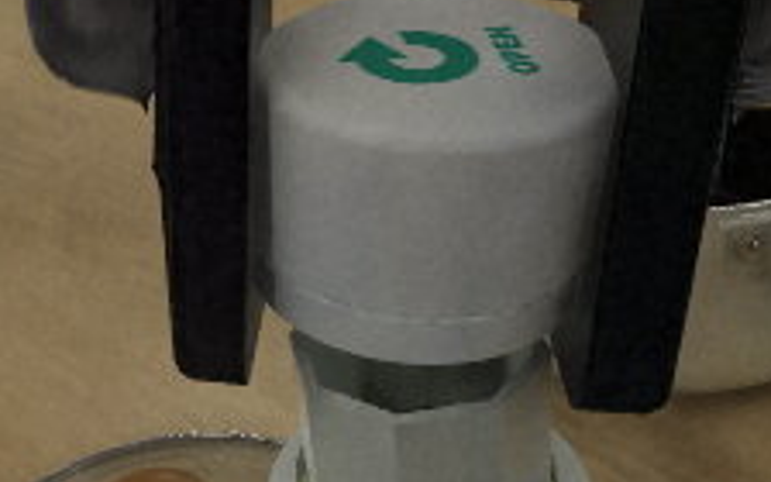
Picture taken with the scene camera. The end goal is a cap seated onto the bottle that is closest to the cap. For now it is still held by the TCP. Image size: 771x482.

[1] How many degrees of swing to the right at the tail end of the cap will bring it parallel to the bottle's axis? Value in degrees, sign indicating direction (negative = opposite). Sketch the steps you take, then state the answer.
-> Lower end at (410,260)
20 mm back along its center line: (429,61)
If it were straight, that would be at (398,56)
The difference has a component of 30.9 px to the right
At about 12.61 px/mm, that's 30.9 / 12.61 = 2.5 mm
Its tail end leans asin(2.5 / 20) = 7° that way, so its lower end points to the left
Answer: -7
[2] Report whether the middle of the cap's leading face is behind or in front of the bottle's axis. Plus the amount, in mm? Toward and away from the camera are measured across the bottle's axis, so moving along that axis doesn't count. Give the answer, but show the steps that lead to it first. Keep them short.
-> Lower end at (410,260), bottle at (413,341)
Gap along the axis ≈ 9.0 mm
Pushed straight on, it lands at (414,339)
Its miss has a component of 1.5 px away from the viewer
Scale that way ≈ 6.16 px/mm
Offset = 1.5 / 6.16 = 0.2 mm
Answer: Behind, 0.2 mm
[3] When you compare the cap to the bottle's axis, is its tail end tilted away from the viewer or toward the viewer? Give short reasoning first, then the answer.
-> If it were straight, the cap would be seen about 58° from end-on
It's seen about 54° from end-on
Its tail end leans 58 - 54 = 4° toward the viewer, so its lower end points away from the viewer
Answer: Toward
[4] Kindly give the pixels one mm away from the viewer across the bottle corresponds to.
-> 6.2
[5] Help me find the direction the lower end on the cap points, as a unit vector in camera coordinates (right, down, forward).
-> [0.07, 0.82, 0.57]
